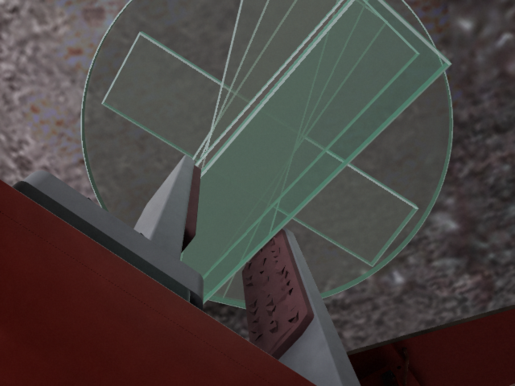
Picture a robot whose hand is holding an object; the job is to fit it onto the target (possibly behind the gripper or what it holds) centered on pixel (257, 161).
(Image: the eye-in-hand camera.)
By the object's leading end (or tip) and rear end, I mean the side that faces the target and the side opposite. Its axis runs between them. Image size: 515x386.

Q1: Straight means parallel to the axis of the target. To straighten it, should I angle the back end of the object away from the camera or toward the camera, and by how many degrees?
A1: Toward the camera, 11.4 degrees
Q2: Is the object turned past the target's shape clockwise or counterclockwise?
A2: counterclockwise
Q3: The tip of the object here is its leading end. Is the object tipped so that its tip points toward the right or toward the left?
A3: Its tip points toward the right.
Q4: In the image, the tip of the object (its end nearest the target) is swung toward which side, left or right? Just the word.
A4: right
